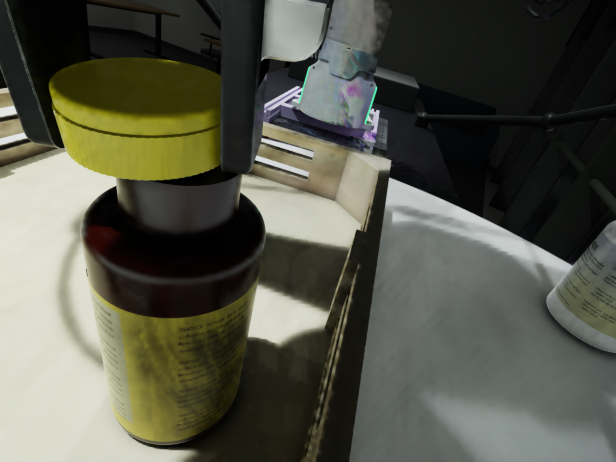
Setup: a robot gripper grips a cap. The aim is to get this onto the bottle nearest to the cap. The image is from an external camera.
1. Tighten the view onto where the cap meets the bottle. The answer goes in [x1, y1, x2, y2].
[0, 0, 360, 360]
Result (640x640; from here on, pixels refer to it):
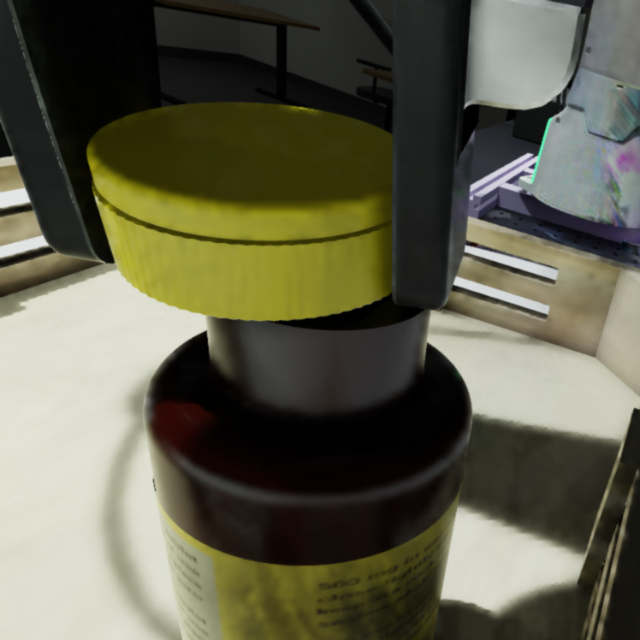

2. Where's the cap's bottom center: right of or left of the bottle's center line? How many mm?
6.1 mm left

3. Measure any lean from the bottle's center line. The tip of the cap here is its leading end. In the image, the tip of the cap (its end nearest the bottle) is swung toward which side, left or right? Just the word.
right

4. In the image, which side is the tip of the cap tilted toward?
Right

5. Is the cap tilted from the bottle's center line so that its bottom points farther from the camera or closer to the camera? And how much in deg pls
4.6 degrees farther

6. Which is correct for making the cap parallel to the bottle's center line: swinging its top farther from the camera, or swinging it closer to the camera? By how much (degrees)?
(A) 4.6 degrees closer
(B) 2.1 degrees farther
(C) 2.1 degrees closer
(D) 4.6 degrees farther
D

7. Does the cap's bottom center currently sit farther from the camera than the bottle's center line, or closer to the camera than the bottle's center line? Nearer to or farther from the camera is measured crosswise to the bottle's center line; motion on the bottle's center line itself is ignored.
farther

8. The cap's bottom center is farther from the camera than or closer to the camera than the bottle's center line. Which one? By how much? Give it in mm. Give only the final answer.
2.3 mm farther

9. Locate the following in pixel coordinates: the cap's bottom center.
(279, 247)

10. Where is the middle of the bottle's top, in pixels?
(324, 278)

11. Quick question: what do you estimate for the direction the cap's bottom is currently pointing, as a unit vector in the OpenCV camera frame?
[-0.15, 0.76, 0.63]

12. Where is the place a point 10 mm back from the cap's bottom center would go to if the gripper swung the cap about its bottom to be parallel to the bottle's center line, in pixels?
(277, 177)

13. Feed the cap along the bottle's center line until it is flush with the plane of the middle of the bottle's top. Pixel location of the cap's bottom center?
(280, 269)

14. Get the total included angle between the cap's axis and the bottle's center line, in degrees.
7.0
